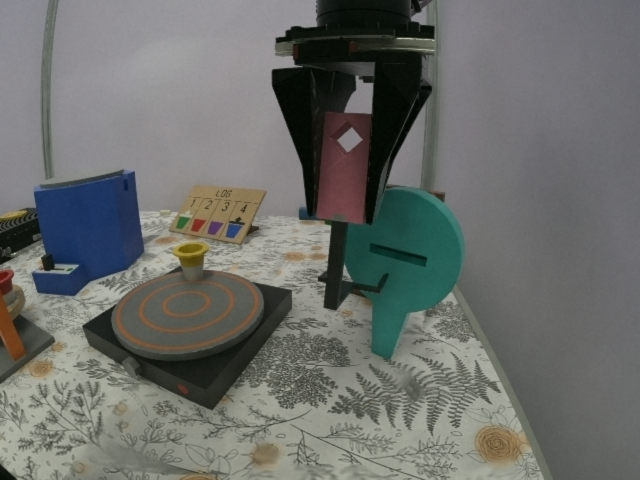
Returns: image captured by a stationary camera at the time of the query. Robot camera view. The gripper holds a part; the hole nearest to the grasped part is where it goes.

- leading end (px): (361, 270)
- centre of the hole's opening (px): (397, 254)
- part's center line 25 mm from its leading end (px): (353, 279)
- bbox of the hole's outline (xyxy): [369, 242, 427, 267]
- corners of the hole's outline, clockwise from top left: (370, 242), (427, 257), (425, 267), (369, 252)
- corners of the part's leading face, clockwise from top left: (334, 263), (388, 273), (388, 277), (334, 267)
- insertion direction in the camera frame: [0.56, -0.26, 0.79]
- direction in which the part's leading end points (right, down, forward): [0.35, -0.17, 0.92]
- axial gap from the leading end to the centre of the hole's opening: 22.2 mm
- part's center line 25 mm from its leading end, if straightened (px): (345, 282)
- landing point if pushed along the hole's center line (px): (372, 261)
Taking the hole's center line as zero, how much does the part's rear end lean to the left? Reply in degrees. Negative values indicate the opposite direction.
-13
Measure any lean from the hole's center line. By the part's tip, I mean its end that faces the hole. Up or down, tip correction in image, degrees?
Up 7°
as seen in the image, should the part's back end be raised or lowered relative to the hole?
it should be lowered.
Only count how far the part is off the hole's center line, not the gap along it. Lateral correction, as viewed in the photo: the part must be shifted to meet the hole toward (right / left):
Right
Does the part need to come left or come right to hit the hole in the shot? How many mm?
Right, 22.0 mm
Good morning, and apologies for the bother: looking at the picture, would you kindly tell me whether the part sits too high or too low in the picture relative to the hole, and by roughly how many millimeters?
Too low, by 11.1 mm
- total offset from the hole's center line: 24.6 mm
